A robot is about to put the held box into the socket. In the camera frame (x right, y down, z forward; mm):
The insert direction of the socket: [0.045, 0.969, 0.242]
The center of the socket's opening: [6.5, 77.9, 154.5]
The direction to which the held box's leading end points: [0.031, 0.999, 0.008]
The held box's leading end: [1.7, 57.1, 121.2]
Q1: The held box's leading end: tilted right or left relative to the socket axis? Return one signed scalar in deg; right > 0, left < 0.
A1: -1
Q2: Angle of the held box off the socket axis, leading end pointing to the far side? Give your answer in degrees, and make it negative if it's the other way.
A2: -14
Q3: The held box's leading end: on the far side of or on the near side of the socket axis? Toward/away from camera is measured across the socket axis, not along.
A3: near side
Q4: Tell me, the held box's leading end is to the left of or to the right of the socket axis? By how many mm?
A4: left, 3.6 mm
